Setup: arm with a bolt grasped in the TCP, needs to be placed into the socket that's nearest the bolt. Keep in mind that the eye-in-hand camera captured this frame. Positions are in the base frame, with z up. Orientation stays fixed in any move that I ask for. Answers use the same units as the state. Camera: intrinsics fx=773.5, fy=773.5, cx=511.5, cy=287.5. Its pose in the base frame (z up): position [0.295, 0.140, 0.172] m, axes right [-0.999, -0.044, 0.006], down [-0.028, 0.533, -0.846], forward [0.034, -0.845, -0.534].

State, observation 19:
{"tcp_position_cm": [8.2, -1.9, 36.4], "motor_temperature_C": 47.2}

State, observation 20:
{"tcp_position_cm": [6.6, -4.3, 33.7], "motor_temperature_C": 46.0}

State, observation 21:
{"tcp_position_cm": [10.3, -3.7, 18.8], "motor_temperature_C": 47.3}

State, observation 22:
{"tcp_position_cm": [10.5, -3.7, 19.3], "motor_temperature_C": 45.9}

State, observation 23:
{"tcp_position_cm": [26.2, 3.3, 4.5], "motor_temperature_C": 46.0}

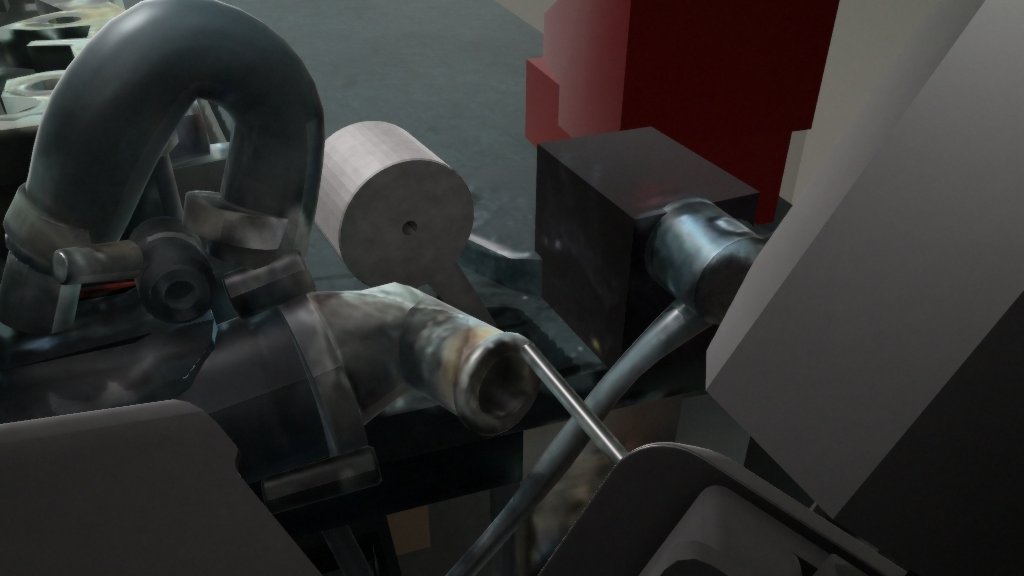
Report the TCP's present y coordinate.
3.3 cm
